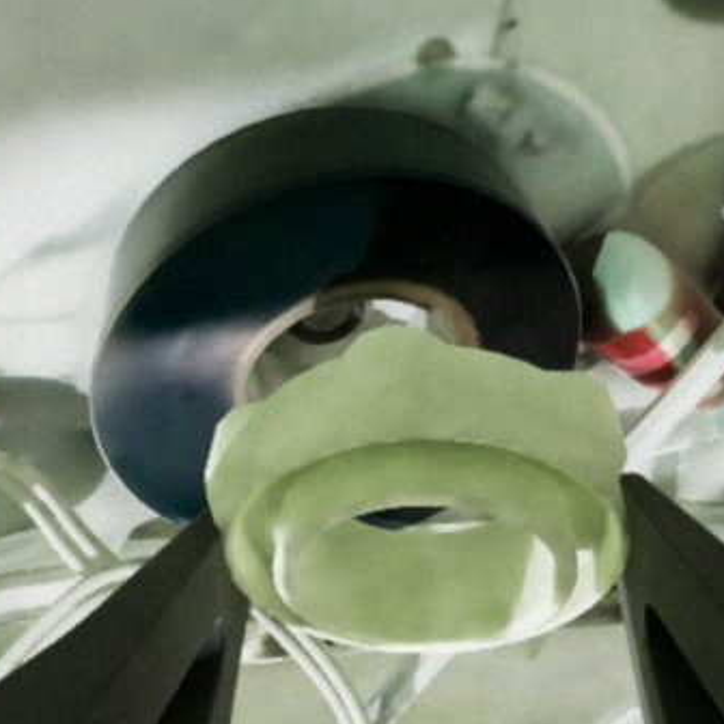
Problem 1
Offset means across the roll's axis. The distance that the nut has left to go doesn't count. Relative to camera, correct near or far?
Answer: Far

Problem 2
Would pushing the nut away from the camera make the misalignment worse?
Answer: No

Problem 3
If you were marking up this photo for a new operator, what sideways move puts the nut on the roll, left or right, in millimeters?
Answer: Left, 6.6 mm

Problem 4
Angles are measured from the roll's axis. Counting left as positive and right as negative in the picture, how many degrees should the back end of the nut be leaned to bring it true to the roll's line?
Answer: -15°

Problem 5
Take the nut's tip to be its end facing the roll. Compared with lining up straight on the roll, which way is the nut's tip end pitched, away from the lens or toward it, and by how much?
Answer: Toward the lens, 3°

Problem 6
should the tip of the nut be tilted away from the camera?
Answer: yes

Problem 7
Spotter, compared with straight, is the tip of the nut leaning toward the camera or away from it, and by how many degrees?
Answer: Toward the camera, 3°
